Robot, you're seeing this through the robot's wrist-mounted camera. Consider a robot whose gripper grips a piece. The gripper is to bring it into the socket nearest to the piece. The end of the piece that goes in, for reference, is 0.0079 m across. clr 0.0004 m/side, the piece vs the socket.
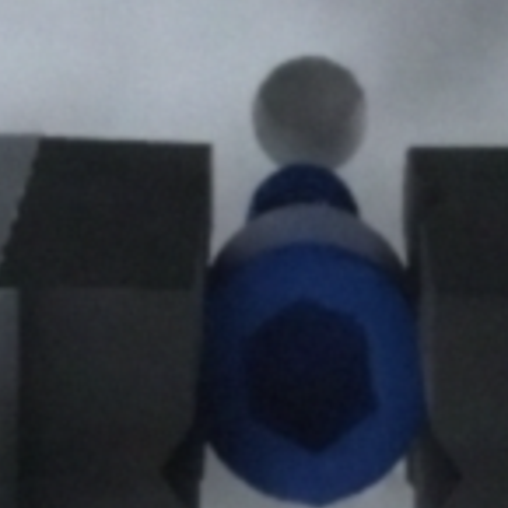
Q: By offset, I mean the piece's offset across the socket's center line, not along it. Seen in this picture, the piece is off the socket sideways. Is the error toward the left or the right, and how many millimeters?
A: Toward the left, 1 mm
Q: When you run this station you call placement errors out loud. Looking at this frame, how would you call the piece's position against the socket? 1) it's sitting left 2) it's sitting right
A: 1
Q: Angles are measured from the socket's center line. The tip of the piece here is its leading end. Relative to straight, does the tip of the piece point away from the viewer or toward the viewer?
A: away
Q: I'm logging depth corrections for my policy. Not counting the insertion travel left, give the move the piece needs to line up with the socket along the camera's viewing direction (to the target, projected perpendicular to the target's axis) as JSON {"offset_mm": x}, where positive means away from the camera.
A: {"offset_mm": -3}
